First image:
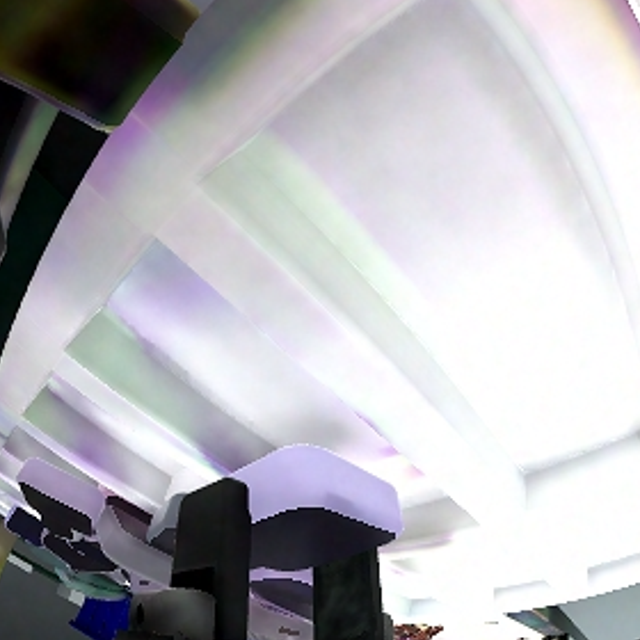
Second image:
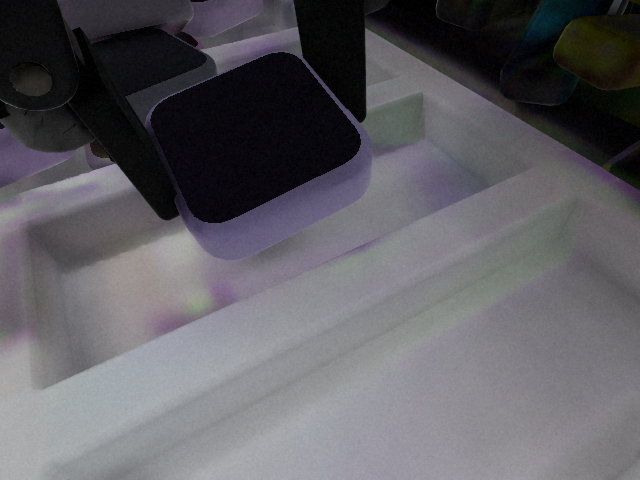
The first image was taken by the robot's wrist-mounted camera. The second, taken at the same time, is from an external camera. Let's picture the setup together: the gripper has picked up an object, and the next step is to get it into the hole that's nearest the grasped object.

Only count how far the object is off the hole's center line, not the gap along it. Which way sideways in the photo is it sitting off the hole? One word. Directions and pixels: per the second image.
left

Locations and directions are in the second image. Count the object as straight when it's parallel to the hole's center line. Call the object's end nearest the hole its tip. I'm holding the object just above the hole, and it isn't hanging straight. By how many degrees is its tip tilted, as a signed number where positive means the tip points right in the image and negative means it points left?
6°

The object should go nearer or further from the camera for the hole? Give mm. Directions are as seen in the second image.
Nearer, 4.0 mm.

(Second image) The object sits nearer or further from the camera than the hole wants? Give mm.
Further, 4.0 mm.

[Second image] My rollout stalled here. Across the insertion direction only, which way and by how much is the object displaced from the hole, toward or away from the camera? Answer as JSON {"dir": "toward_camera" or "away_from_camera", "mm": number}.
{"dir": "away_from_camera", "mm": 4.0}

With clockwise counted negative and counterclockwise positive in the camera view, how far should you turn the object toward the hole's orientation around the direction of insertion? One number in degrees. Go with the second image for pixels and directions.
+2°

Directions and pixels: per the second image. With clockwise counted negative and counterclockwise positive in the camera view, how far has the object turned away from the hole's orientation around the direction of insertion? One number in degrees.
-2°

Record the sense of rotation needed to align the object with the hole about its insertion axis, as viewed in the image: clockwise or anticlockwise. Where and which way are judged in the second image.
anticlockwise

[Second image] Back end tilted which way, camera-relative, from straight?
Toward the camera.

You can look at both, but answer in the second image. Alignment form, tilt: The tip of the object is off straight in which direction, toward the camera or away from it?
The tip is off straight by 15° away from the camera.

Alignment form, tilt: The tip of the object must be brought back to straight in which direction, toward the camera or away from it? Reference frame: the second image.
The tip must be brought back 15° toward the camera.
